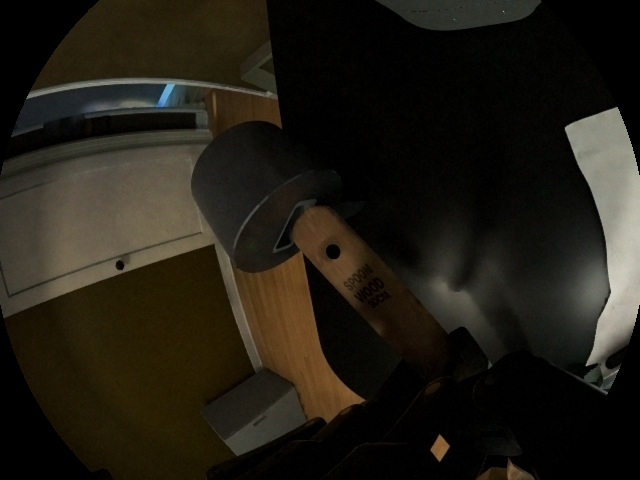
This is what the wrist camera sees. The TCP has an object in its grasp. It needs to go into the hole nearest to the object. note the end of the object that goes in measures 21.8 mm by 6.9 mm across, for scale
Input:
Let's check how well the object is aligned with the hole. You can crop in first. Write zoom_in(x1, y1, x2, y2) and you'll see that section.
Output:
zoom_in(210, 160, 450, 400)
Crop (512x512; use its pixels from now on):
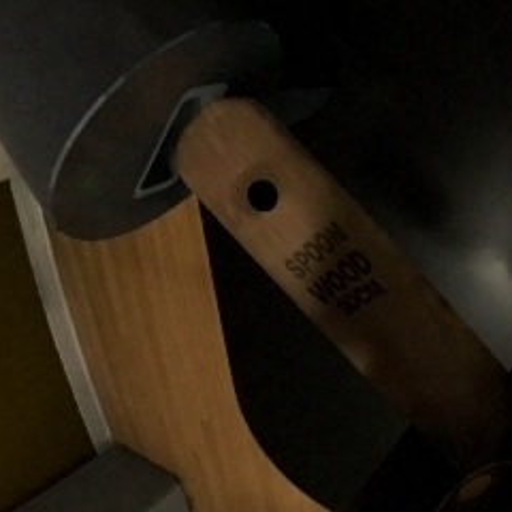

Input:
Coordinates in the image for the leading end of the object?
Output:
(197, 117)

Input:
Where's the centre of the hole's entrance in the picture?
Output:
(178, 143)

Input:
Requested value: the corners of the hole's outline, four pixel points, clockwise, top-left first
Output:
(183, 99), (222, 91), (174, 179), (137, 192)

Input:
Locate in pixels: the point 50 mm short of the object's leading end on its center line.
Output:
(371, 303)

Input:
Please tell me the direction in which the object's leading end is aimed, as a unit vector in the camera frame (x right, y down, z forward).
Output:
[-0.66, -0.72, 0.21]

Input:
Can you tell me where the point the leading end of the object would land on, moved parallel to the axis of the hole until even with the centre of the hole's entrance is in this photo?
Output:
(195, 115)

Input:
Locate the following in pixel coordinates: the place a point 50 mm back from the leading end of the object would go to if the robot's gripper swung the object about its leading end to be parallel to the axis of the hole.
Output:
(376, 303)

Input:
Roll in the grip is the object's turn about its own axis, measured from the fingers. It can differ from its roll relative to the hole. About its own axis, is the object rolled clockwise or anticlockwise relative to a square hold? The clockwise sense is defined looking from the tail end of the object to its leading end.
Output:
Clockwise

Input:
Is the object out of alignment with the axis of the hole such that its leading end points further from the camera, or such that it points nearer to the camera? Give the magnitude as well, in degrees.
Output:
Nearer, 6°

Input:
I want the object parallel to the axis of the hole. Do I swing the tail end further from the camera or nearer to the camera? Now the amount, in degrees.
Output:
Nearer, 6°

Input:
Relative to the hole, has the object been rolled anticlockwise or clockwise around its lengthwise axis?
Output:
Clockwise

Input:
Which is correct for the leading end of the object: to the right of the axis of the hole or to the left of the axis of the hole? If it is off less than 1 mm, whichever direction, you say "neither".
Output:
Right

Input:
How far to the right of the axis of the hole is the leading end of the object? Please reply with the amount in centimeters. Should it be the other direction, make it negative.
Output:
0.66

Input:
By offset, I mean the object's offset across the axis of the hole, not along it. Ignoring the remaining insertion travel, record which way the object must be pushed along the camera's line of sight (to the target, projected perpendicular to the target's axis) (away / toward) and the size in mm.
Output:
Away, 4.1 mm
